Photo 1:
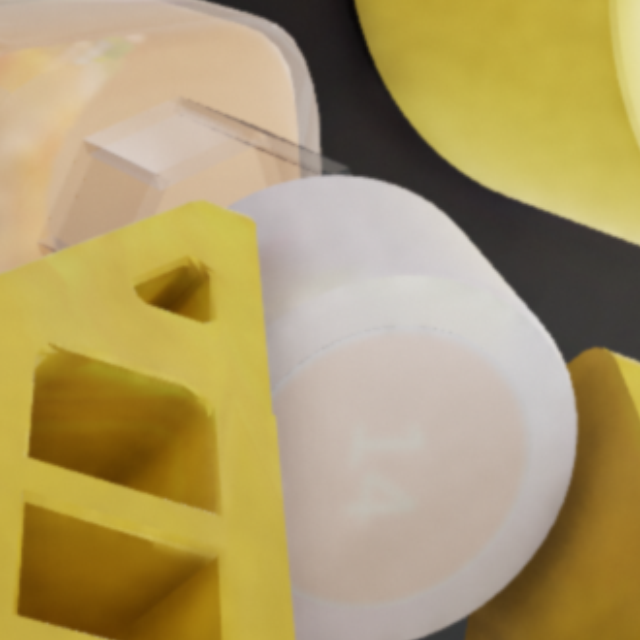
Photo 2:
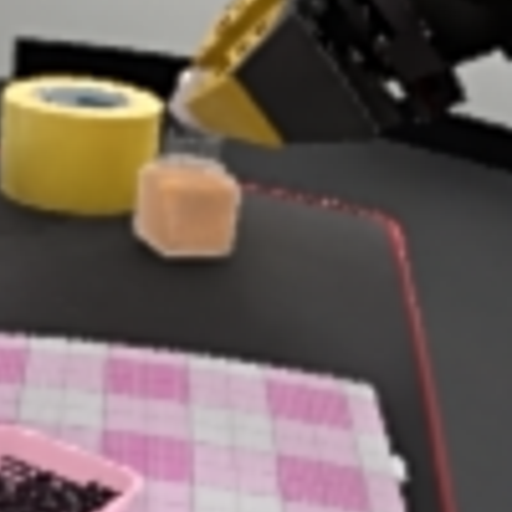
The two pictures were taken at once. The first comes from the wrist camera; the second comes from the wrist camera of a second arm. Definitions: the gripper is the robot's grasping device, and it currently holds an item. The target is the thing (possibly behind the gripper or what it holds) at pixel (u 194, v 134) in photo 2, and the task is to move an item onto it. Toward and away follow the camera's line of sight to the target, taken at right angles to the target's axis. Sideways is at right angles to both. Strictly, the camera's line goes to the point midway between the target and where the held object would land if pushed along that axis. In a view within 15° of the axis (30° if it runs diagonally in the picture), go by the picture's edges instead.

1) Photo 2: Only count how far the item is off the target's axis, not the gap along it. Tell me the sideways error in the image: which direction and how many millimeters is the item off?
Right, 3 mm
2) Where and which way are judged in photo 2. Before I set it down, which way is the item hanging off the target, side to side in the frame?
Right
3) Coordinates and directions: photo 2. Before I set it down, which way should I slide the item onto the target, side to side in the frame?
Left
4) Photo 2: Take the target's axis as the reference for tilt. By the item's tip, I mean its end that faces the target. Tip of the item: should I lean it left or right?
Right.
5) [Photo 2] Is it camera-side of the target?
No.
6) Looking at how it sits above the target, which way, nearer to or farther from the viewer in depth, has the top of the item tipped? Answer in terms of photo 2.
Toward the viewer
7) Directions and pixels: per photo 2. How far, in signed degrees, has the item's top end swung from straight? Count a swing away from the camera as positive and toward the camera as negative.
-8°
